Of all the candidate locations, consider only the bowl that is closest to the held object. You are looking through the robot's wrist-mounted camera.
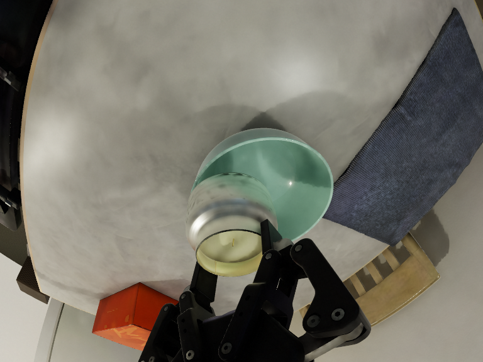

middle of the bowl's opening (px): [265, 205]
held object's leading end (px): [229, 207]
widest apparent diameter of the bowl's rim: 141 px
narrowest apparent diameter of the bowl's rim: 106 px
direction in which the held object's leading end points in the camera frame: [-0.09, -0.54, 0.83]
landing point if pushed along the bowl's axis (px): [229, 203]
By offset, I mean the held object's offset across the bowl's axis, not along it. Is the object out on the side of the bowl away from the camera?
No
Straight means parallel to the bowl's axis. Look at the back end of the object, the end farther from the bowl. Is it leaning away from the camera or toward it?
Toward it
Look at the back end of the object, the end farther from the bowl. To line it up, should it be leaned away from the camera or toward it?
Away
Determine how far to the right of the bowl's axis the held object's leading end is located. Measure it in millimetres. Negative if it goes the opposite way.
-34.3
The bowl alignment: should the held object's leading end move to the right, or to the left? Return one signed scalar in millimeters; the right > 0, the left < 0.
34.3
